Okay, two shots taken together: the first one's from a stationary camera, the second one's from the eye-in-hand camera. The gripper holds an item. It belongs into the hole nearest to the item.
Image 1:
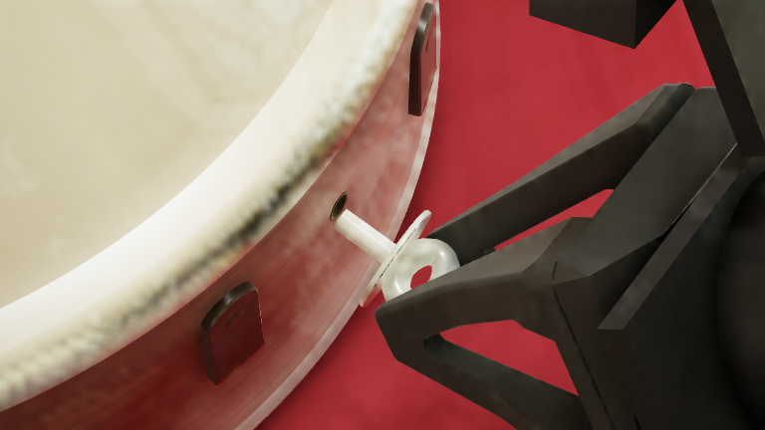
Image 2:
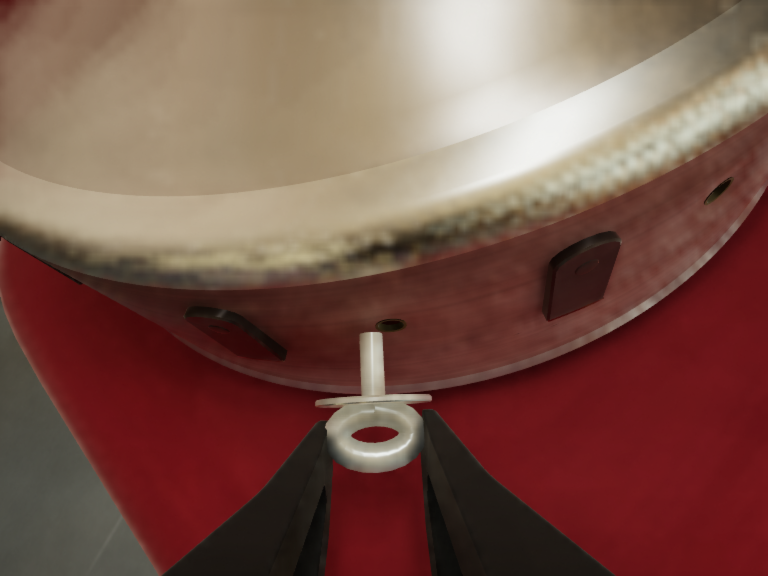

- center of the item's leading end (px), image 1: (339, 218)
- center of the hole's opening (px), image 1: (339, 206)
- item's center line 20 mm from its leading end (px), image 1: (409, 268)
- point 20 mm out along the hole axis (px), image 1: (413, 245)
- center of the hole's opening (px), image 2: (391, 326)
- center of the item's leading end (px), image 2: (370, 334)
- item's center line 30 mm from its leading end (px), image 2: (376, 465)
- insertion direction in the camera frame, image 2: [-0.06, -0.88, 0.46]
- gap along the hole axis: 2.7 mm
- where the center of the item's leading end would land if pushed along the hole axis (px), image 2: (370, 323)
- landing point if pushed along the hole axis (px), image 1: (329, 213)

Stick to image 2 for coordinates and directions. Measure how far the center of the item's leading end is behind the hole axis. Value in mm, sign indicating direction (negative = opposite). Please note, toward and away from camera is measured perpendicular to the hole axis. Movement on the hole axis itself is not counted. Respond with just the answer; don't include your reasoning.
-2.5

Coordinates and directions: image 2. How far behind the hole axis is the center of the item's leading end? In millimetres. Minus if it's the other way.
-2.5

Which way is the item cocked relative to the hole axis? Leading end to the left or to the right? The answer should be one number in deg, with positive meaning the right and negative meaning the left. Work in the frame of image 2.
0.6

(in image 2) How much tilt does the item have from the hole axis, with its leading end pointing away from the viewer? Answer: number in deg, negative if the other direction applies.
-11.8

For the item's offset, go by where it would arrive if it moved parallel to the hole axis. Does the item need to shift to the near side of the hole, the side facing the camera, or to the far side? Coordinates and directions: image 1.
far

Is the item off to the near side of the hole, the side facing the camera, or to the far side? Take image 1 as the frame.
near
